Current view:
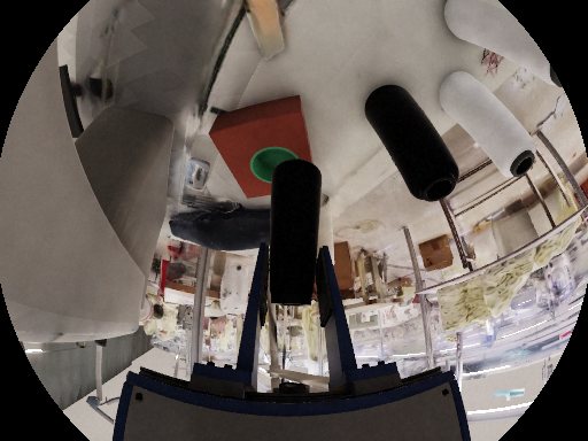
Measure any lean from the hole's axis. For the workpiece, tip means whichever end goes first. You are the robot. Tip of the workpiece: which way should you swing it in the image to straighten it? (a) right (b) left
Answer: b
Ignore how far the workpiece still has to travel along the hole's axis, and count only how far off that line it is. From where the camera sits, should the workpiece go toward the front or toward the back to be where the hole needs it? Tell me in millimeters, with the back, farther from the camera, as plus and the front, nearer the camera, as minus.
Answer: +10.4 mm
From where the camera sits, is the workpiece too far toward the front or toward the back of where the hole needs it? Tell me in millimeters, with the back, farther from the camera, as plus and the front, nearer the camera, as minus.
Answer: -10.4 mm
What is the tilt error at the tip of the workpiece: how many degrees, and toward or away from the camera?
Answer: 4.8° toward the camera
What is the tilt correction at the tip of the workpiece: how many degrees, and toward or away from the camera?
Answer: 4.8° away from the camera
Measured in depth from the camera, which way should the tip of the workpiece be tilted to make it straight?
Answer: Away from the camera
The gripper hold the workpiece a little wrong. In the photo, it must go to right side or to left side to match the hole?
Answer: Left side
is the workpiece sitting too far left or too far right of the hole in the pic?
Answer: too far right
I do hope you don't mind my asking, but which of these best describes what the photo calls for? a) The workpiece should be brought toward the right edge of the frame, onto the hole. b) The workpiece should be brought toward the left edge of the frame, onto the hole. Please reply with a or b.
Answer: b
